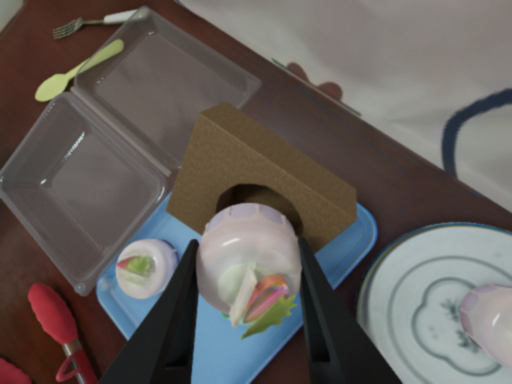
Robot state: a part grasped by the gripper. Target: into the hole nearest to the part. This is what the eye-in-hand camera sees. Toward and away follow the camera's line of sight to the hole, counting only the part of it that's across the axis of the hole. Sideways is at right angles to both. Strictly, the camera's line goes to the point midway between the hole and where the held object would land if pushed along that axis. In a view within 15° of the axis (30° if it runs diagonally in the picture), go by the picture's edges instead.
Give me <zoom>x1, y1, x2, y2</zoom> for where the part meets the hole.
<zoom>130, 130, 320, 320</zoom>
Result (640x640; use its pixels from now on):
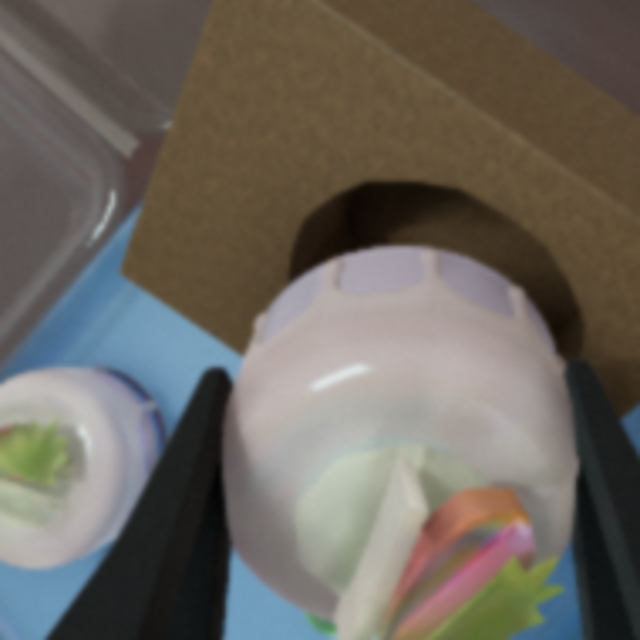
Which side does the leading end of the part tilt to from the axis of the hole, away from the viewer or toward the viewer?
Away
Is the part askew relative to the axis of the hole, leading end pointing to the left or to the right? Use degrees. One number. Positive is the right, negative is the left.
-16
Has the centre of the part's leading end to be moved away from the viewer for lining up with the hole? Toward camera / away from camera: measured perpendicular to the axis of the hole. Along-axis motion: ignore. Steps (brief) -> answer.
Leading end at (402, 385), hole at (427, 316)
Gap along the axis ≈ 14.4 mm
Pushed straight in, it lands at (425, 342)
Its miss has a component of 23.9 px away from the viewer
Scale that way ≈ 3.2 px/mm
Offset = 23.9 / 3.2 = 7.5 mm
Answer: No
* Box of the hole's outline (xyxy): [288, 180, 584, 431]
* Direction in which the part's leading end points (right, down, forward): [-0.02, -0.40, 0.92]
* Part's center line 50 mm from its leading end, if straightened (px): (291, 598)
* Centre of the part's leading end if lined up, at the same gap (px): (404, 359)
